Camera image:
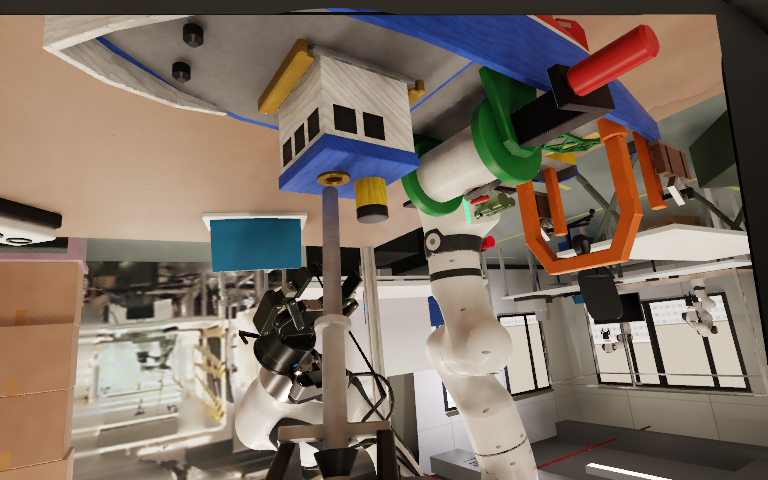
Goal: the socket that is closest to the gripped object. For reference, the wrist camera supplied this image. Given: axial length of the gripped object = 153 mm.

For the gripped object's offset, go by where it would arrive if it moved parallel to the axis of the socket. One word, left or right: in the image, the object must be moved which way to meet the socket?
right

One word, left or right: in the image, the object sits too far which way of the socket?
left

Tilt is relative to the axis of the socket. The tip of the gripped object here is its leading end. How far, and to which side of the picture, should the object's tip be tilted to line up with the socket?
2° to the left

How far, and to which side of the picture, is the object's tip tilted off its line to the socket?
2° to the right

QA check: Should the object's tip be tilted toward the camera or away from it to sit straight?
The tip should be tilted 21° toward the camera.

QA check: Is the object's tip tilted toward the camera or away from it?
The tip is tilted 21° away from the camera.

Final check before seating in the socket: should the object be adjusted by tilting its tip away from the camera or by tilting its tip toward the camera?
It should be adjusted by tilting its tip 21° toward the camera.
